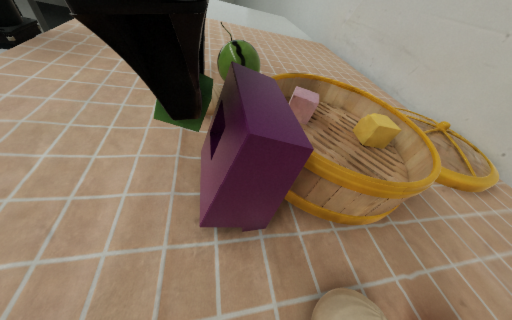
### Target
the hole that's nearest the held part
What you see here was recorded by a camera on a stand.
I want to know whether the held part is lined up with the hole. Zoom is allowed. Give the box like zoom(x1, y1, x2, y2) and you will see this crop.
zoom(120, 10, 300, 190)
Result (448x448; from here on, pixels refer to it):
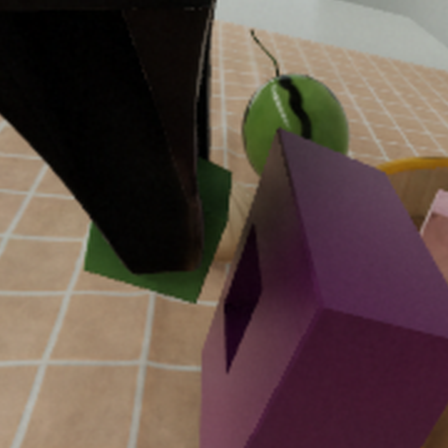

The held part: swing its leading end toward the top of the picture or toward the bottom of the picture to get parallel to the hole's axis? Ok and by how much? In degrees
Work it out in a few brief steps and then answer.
Leading end at (214, 237)
10 mm back along its center line: (184, 226)
If it were straight, that would be at (183, 228)
The difference has a component of 2.6 px toward the top of the picture
At about 3.15 px/mm, that's 2.6 / 3.15 = 0.8 mm
Its back end leans asin(0.8 / 10) = 5° that way, so its leading end points toward the bottom of the picture
Answer: 5 degrees up

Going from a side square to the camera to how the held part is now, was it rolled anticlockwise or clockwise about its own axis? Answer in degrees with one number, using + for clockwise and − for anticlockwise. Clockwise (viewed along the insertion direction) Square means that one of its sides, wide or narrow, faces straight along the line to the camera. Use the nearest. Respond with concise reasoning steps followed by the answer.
Across its leading end, its midline runs from (200, 276) to (231, 193)
Square to the camera, that would run from (200, 285) to (230, 187)
So it's rolled about 30° clockwise
Answer: 30
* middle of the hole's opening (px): (240, 297)
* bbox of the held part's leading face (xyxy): [195, 169, 233, 306]
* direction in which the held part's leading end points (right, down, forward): [0.87, 0.25, 0.42]
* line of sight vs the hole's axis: 78 degrees
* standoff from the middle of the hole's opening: 8.4 mm
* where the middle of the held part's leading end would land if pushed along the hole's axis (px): (239, 244)
